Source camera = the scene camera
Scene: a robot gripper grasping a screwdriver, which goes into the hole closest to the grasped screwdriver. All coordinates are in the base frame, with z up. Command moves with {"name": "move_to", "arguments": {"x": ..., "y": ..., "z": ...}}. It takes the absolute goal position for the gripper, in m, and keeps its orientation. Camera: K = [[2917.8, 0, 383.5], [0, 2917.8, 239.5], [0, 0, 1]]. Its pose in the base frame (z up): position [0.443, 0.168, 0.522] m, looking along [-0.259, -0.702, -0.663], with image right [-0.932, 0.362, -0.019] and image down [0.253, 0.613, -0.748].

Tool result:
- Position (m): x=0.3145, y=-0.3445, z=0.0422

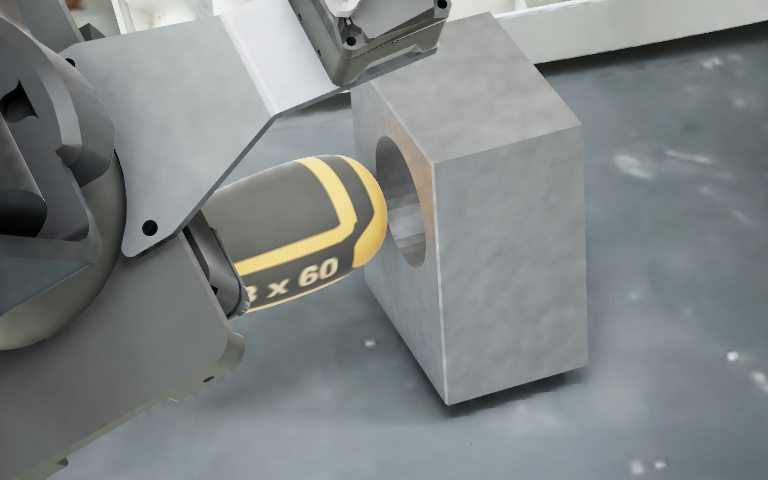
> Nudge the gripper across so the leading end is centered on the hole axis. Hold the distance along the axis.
{"name": "move_to", "arguments": {"x": 0.3145, "y": -0.3315, "z": 0.0505}}
